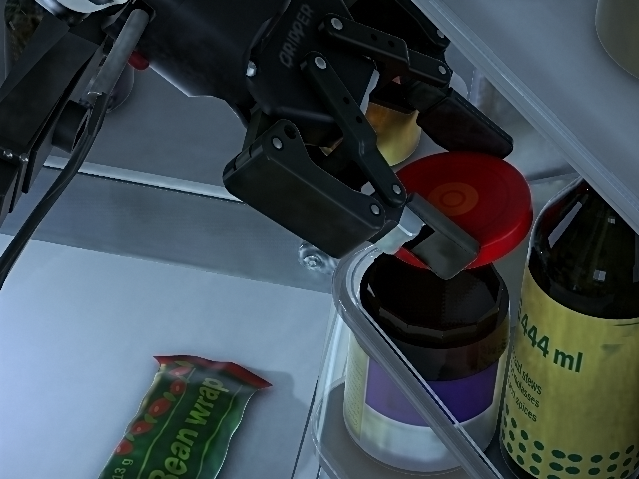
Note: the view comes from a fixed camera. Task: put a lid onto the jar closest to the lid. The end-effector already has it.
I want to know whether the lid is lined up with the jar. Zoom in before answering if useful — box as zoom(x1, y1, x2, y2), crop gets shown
zoom(300, 110, 560, 370)
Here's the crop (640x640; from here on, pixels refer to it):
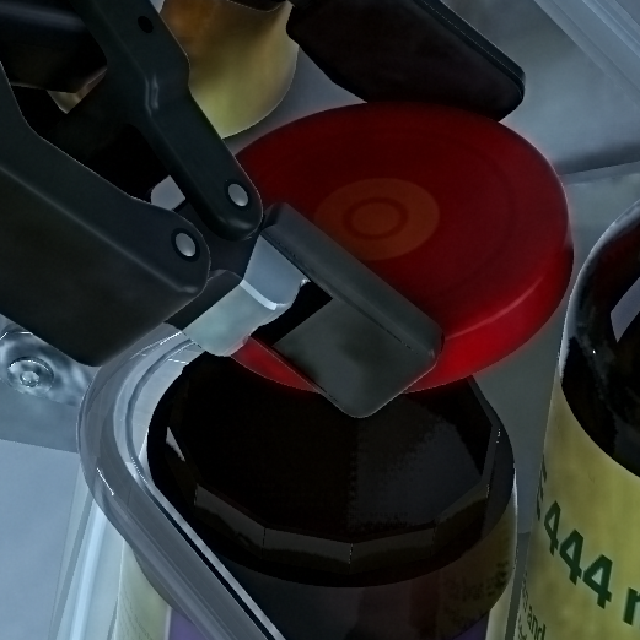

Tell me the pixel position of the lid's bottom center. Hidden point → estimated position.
[381, 268]

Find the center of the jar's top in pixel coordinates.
[334, 424]

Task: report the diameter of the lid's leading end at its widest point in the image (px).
384

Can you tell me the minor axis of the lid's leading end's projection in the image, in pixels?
250

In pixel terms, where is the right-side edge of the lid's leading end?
[573, 267]

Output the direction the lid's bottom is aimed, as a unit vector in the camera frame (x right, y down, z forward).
[0.13, 0.74, 0.66]

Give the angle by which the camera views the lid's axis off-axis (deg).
49

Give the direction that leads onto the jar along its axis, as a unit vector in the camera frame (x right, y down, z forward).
[-0.08, 0.73, 0.68]

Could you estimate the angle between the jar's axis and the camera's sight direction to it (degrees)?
47

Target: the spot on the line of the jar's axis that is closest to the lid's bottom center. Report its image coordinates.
[360, 254]

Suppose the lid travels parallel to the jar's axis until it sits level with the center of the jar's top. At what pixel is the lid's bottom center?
[355, 437]

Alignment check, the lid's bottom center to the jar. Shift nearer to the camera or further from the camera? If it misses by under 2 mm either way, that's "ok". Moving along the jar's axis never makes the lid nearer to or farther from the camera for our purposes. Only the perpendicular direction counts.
further

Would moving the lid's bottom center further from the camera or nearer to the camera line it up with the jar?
further

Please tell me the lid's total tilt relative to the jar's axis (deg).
12

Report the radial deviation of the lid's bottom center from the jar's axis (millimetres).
5
